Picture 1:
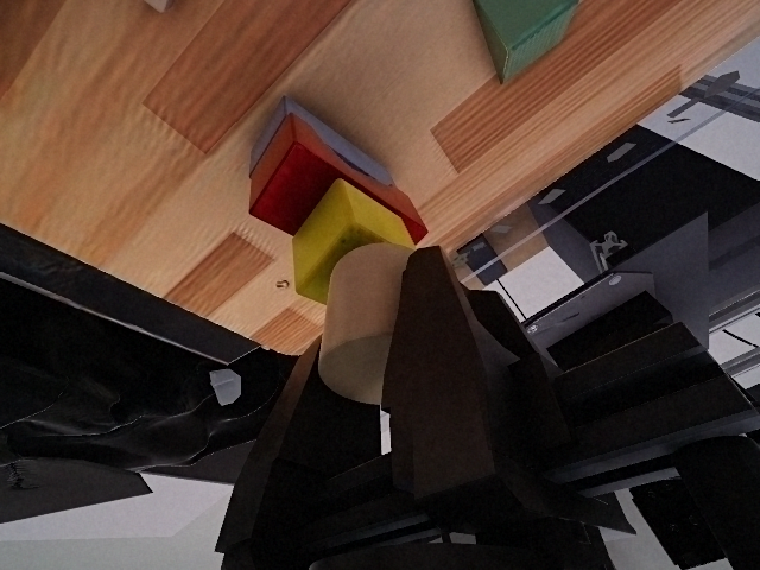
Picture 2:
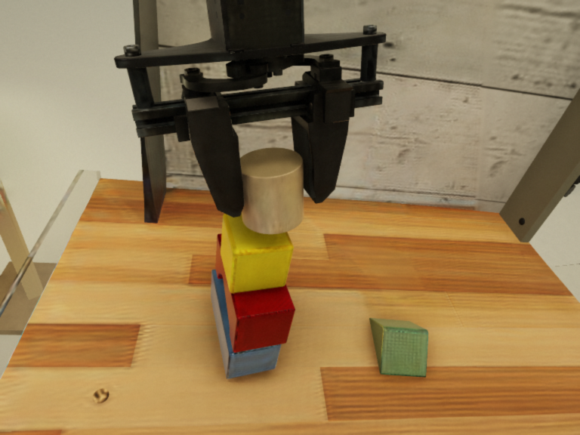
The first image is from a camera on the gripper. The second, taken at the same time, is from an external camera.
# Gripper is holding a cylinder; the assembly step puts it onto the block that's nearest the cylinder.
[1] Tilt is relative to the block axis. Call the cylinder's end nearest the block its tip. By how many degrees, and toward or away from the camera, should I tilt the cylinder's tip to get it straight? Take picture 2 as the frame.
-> 6 degrees, away from the camera.

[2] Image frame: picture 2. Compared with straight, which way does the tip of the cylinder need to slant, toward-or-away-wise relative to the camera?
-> Away from the camera

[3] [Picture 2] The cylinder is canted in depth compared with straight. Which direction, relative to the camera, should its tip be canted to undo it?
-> Away from the camera

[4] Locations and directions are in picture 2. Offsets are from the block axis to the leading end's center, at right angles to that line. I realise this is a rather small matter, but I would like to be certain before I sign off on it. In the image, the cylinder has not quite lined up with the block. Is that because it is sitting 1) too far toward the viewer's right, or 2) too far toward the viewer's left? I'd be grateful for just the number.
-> 1

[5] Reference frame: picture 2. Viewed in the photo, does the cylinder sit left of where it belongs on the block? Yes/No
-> No

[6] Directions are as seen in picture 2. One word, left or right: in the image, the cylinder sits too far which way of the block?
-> right

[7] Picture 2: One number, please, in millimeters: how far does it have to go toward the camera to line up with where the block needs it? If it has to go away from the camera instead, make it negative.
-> +1.7 mm

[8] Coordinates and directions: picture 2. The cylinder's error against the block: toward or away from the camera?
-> Away

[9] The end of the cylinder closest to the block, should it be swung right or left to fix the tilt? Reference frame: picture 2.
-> It should be swung left.

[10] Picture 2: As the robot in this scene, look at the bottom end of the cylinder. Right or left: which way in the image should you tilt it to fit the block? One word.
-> left
